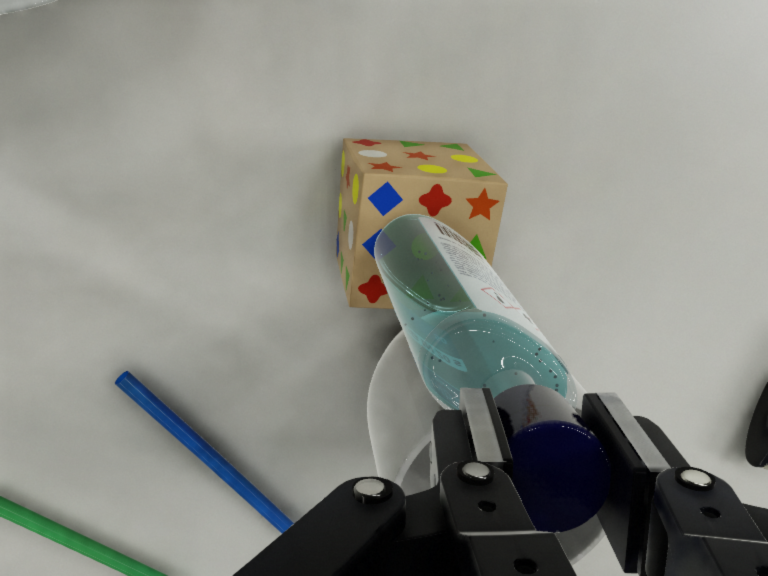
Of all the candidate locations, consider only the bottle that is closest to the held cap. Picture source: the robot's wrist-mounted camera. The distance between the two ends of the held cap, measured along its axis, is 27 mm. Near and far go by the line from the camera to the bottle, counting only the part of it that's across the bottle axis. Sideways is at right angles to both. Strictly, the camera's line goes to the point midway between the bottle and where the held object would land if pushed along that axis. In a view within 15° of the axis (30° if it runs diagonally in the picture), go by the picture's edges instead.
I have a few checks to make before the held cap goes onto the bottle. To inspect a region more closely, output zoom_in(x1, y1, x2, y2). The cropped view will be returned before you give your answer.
zoom_in(400, 326, 650, 576)
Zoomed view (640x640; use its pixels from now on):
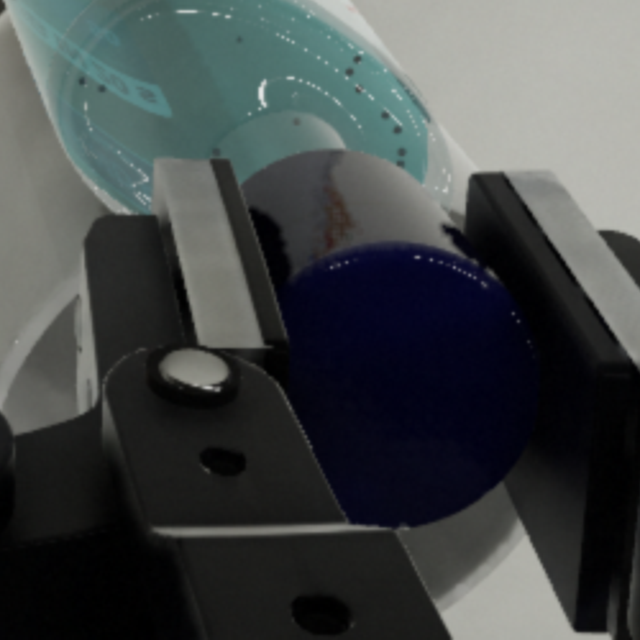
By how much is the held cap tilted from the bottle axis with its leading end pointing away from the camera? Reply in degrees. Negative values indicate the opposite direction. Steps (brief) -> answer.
If it were straight, the held cap would be seen about 42° from end-on
It's seen about 24° from end-on
Its tail end leans 42 - 24 = 18° towards the camera, so its leading end points away from the camera
=> 18
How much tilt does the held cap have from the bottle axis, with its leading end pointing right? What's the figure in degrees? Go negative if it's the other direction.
1
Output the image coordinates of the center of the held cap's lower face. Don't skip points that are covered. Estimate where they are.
(327, 270)
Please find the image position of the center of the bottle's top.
(276, 176)
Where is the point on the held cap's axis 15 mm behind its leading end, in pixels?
(361, 334)
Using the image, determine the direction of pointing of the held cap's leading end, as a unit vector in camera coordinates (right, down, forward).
[0.01, -0.17, 0.99]
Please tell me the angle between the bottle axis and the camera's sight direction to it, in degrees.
39
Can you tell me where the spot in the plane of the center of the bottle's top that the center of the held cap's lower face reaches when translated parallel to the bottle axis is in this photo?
(272, 175)
